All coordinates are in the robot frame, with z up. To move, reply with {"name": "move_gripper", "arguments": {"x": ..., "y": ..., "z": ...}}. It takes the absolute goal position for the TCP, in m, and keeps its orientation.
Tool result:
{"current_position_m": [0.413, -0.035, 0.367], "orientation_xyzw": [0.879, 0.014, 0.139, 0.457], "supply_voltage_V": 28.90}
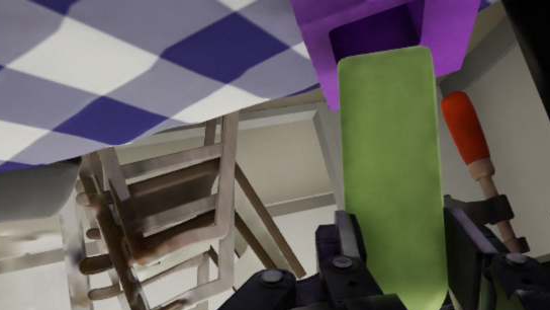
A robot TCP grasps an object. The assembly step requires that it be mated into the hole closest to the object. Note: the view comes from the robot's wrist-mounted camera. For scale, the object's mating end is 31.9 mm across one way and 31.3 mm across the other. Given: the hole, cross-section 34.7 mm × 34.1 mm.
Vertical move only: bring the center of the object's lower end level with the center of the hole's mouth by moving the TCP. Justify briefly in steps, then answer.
Now at [0.413, -0.035, 0.367]
Move by [0.000, 0.000, -0.012]
x: 0.413 + 0.000 = 0.413
y: -0.035 + 0.000 = -0.035
z: 0.367 - 0.012 = 0.355
Answer: {"name": "move_gripper", "arguments": {"x": 0.413, "y": -0.035, "z": 0.355}}

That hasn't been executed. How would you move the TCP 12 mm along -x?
{"name": "move_gripper", "arguments": {"x": 0.401, "y": -0.035, "z": 0.367}}
